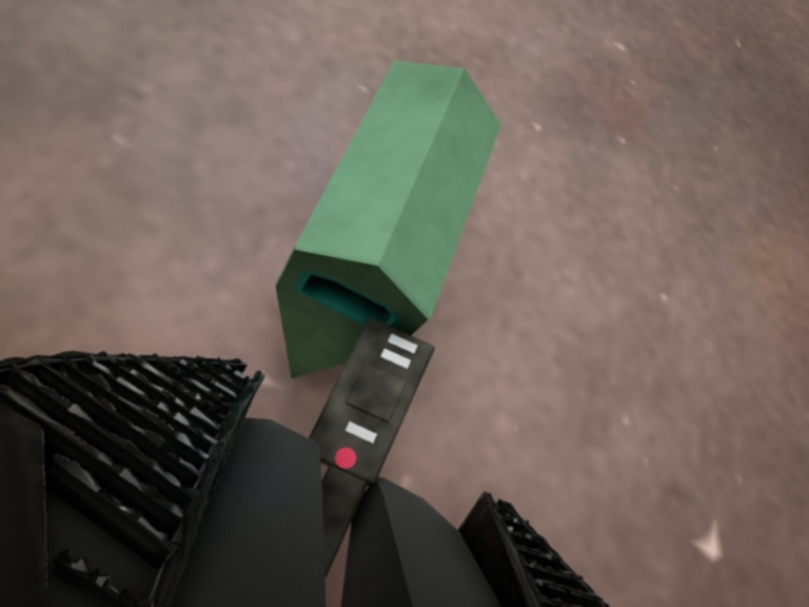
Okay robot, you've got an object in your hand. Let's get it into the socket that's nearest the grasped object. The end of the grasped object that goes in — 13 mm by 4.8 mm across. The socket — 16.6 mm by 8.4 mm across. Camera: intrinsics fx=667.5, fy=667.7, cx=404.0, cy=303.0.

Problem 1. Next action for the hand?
Swing the object's back end 3.5° right and 9.4° toward the camera, pivoting on its leading end. Twist it 14.3° clockwise, as seen from its back end. Move the object 10.7 mm left and 2.0 mm toward the camera. Then slide it straight in.
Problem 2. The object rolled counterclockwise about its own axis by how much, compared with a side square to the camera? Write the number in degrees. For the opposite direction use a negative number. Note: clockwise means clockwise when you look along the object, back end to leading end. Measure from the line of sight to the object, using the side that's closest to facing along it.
3.5
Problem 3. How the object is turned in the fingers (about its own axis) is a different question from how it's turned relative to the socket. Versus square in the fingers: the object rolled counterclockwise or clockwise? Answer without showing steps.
counterclockwise
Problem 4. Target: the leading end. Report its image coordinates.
[401, 334]
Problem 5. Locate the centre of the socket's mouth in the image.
[349, 302]
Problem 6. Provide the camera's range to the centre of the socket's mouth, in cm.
11.8 cm
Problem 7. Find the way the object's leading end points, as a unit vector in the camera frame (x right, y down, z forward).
[0.40, -0.83, 0.38]
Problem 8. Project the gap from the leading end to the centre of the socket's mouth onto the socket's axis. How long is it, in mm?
0.7 mm
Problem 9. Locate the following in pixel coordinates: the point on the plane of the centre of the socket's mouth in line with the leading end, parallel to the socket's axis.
[402, 331]
